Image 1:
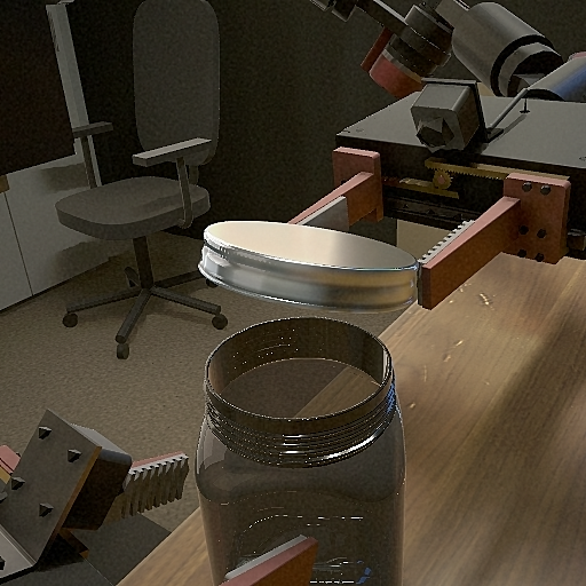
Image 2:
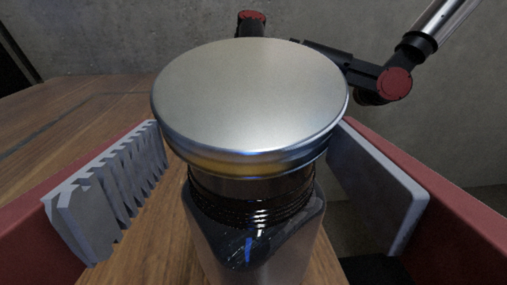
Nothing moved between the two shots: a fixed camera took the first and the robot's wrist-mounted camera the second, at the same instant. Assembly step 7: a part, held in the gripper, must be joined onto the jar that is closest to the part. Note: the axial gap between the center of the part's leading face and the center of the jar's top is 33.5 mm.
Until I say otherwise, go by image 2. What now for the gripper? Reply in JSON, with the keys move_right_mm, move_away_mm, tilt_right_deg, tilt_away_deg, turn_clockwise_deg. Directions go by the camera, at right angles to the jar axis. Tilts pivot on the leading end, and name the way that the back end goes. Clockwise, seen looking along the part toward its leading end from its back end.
{"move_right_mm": -0.3, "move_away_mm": 7.5, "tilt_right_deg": 1, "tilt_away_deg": 17, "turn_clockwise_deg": 0}
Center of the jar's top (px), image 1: (298, 361)
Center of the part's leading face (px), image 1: (305, 280)
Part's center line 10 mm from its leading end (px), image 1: (309, 256)
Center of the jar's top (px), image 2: (251, 151)
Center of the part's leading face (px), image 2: (251, 105)
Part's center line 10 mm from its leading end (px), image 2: (251, 88)
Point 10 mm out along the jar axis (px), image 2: (251, 138)
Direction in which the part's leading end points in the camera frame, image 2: [0.02, 0.64, 0.77]
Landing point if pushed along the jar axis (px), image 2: (251, 159)
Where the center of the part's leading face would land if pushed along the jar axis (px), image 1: (309, 353)

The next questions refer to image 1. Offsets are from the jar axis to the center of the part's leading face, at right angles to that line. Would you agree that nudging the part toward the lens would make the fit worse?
No

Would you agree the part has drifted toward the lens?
No
